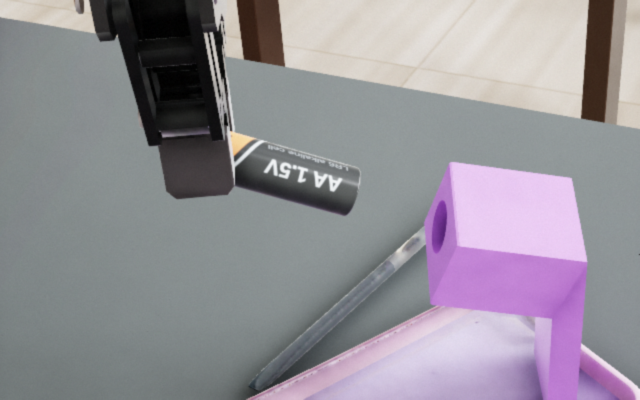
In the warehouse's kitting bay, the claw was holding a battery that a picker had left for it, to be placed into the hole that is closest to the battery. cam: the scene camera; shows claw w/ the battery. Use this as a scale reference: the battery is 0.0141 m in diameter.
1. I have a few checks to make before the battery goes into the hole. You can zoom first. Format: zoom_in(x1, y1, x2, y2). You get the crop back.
zoom_in(140, 0, 470, 330)
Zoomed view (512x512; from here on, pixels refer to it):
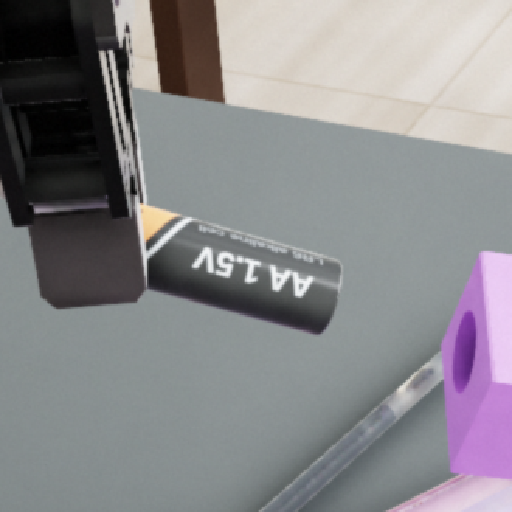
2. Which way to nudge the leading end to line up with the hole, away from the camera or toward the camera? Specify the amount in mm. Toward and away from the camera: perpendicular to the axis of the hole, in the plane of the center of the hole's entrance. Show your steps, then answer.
Leading end at x=330, y=298, hole at x=464, y=352
Gap along the axis ≈ 25.5 mm
Pushed straight in, it lands at x=467, y=316
Its miss has a component of 1.3 px away from the camera
Scale that way ≈ 1.39 px/mm
Offset = 1.3 / 1.39 = 0.9 mm
Final answer: Toward, 0.9 mm
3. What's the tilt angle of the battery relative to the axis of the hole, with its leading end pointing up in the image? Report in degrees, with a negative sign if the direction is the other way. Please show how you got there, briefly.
Leading end at x=330, y=298
30 mm back along its center line: x=171, y=254
If it were straight, that would be at x=164, y=277
The difference has a component of 23.2 px up in the image
At about 5.68 px/mm, that's 23.2 / 5.68 = 4.1 mm
Its tail end leans asin(4.1 / 30) = 8° that way, so its leading end points down in the image
Final answer: -8
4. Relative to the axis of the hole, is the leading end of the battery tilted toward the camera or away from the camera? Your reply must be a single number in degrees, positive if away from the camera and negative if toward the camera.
+6
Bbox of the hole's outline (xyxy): [452, 310, 476, 393]
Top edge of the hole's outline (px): x=469, y=310
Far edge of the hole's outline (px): x=454, y=350
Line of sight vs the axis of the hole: 75°
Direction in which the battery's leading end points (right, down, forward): [0.94, 0.26, 0.24]
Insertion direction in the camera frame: [0.98, 0.13, 0.15]
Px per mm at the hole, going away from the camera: 1.4
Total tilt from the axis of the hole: 10°
